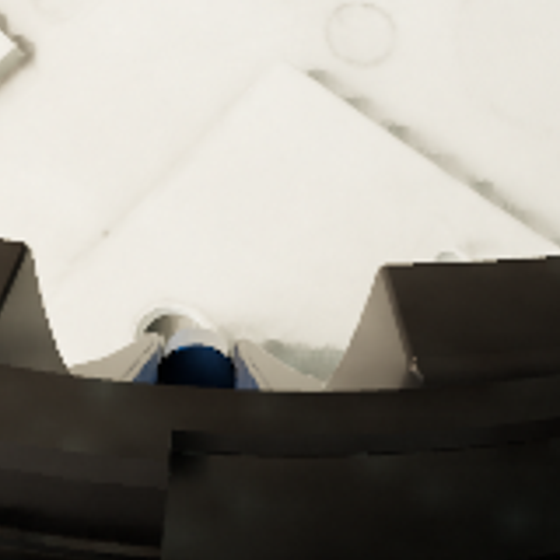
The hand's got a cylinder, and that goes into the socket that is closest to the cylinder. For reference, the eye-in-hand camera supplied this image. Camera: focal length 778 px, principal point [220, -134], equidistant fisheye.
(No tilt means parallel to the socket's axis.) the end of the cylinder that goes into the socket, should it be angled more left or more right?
right
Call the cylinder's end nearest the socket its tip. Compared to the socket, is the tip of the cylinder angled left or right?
Left.
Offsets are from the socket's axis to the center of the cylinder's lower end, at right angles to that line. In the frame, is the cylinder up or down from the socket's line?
It's down from the line in the frame.
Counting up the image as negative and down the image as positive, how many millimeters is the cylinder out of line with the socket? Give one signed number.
+5.4 mm
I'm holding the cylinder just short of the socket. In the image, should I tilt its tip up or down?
Down
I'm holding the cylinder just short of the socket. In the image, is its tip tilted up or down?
Up
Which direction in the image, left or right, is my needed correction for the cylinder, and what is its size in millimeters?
Left, 7.3 mm
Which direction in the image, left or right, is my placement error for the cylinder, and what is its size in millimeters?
Right, 7.3 mm
